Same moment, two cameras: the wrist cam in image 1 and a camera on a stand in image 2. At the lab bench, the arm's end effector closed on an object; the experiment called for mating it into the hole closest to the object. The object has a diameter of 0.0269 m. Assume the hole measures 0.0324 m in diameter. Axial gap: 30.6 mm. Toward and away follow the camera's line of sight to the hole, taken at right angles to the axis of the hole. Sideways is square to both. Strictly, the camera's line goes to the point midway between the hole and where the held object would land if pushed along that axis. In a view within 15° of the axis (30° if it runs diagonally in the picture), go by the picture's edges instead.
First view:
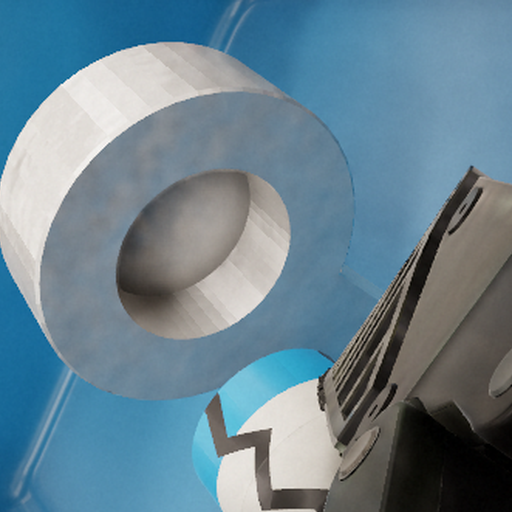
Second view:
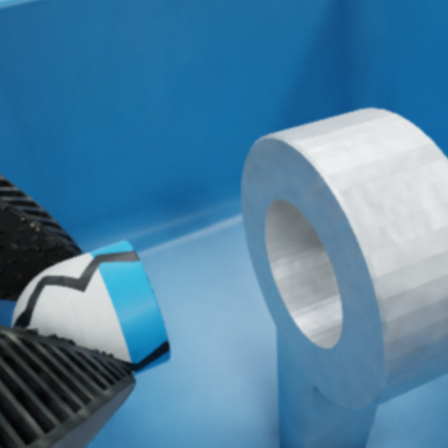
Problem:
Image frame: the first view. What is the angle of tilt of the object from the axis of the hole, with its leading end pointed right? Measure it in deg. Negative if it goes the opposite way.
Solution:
-2
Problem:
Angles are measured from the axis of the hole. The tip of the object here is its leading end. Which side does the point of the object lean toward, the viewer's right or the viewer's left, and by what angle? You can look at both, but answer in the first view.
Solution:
The viewer's left, 2°
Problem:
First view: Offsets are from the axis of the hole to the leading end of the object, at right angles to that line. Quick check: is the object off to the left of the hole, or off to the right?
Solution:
It's off to the left.
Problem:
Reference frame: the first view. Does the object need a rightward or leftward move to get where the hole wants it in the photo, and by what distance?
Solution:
Rightward, 9 mm
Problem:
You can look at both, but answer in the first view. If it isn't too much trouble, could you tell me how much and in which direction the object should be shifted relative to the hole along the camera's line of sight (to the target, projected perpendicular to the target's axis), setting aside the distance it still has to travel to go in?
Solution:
8 mm toward the camera
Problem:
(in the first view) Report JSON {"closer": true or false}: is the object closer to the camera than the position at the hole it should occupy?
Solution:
{"closer": false}
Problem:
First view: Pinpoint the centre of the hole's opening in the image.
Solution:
(205, 257)
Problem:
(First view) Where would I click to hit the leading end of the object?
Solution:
(271, 424)
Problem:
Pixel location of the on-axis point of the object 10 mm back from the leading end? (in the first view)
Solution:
(307, 465)
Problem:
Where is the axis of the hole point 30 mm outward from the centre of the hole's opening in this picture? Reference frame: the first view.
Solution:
(293, 355)
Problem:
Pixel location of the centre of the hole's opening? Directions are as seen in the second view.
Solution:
(299, 273)
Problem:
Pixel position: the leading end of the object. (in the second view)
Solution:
(146, 300)
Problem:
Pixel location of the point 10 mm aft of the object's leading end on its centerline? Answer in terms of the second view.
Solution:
(100, 317)
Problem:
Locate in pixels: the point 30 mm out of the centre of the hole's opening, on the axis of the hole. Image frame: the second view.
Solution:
(164, 322)
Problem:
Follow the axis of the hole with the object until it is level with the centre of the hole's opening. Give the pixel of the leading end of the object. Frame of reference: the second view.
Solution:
(274, 255)
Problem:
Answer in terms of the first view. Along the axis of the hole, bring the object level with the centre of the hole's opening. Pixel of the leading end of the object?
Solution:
(187, 318)
